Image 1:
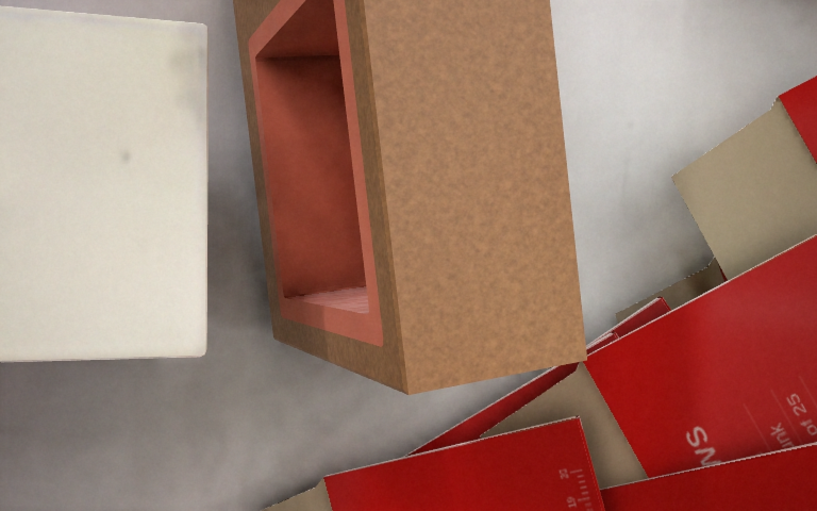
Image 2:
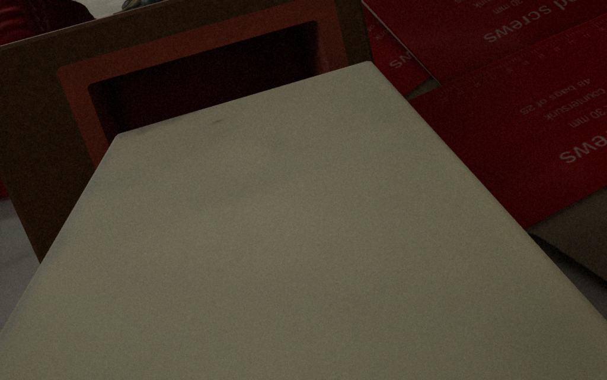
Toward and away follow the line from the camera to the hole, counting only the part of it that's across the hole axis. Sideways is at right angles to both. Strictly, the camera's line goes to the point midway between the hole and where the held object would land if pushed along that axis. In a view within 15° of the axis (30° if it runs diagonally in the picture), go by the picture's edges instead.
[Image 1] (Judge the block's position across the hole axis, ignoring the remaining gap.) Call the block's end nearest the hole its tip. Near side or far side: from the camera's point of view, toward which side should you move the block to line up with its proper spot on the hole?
Near side
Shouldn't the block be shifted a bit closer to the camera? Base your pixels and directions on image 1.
Yes
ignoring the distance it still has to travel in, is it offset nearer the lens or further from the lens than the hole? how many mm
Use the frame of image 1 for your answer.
further from the lens, 10.5 mm
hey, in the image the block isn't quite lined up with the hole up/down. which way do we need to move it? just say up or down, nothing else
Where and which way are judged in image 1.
up
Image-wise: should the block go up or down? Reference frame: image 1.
Up
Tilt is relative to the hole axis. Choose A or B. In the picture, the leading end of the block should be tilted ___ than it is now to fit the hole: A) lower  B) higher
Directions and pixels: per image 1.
B
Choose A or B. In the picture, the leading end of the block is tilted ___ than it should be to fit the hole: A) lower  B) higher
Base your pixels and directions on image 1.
A
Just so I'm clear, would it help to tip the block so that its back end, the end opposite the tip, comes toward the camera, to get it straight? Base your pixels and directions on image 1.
Yes
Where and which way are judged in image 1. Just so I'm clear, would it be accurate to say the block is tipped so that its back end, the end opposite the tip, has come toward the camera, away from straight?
No
